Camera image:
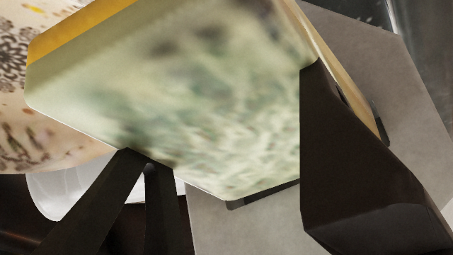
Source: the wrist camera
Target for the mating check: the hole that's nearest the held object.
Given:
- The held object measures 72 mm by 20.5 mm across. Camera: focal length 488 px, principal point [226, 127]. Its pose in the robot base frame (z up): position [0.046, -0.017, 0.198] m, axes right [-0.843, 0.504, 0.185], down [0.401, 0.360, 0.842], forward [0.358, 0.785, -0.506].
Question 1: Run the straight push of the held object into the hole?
No. Twist the held object 4 deg anticlockwise, as seen from its tail end. Then slide it straight in.

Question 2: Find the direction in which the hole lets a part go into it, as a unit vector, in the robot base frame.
[0.00, 1.00, 0.00]

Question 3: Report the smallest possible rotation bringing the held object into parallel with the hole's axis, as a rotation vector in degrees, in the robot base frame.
[-1, 0, -1]

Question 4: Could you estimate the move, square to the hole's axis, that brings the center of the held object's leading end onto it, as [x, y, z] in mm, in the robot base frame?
[0.2, 0.0, -0.6]

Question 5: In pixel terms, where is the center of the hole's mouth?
[296, 156]

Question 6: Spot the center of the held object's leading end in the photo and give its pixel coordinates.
[296, 157]

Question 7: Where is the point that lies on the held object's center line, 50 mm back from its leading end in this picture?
[237, 110]

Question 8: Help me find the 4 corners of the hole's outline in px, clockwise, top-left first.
[217, 164], [371, 96], [392, 146], [227, 212]

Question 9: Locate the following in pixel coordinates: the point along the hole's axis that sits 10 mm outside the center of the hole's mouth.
[287, 148]

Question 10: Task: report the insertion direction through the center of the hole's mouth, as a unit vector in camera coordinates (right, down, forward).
[0.50, 0.36, 0.78]

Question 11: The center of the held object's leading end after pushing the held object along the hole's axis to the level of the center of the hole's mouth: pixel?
[297, 157]

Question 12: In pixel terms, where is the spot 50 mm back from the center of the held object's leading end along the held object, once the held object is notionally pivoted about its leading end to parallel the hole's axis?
[239, 111]
